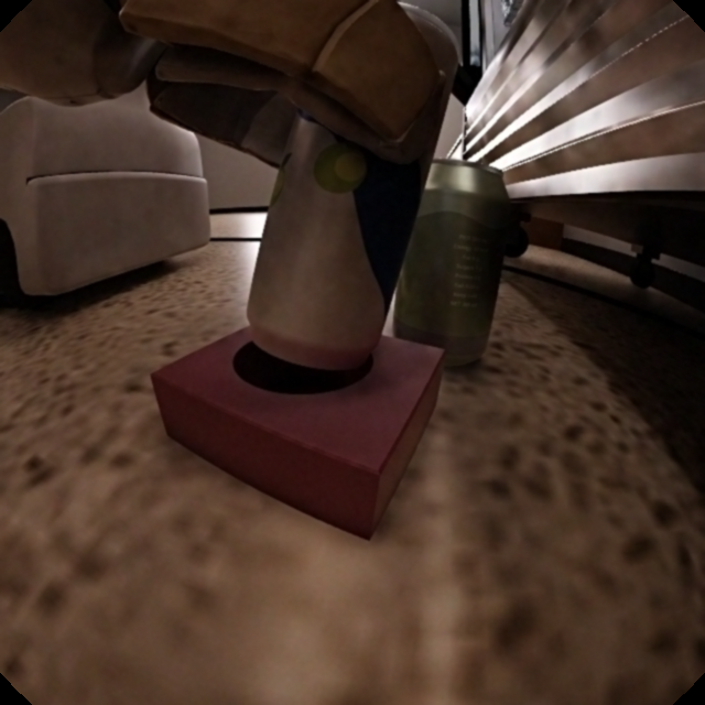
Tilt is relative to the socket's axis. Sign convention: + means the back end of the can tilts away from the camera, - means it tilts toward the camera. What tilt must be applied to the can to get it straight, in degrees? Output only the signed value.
-4
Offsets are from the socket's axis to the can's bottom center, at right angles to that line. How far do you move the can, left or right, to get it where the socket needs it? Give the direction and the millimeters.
2.2 mm left
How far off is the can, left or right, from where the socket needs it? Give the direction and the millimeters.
2.2 mm right
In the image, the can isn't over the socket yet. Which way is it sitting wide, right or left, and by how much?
Right, 2.2 mm
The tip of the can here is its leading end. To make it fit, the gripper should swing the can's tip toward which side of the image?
Right
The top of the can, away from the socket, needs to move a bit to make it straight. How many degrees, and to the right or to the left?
13° to the left
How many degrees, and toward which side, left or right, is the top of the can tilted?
13 degrees, right
